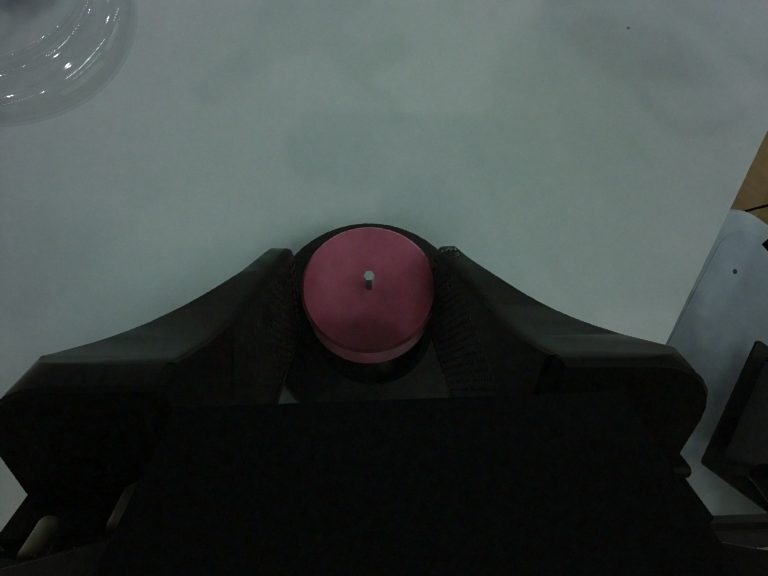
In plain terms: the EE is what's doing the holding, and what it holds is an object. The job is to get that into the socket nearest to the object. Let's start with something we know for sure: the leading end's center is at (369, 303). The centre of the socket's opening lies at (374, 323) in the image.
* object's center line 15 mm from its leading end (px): (369, 283)
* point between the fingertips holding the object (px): (369, 272)
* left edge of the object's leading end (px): (307, 304)
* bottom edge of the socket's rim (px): (373, 384)
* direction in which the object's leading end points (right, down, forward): [-0.02, 0.38, 0.93]
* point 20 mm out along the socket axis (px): (384, 315)
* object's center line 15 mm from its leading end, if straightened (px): (376, 294)
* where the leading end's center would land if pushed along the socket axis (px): (366, 307)
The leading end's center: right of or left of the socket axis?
left
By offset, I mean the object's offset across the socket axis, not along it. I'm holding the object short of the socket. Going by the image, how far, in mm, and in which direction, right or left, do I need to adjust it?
2.6 mm, right
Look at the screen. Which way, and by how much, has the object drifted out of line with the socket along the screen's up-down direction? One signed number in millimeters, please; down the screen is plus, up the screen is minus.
-5.0 mm
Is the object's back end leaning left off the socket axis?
yes
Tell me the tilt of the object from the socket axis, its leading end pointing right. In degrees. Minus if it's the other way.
8
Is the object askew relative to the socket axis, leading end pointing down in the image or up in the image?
down
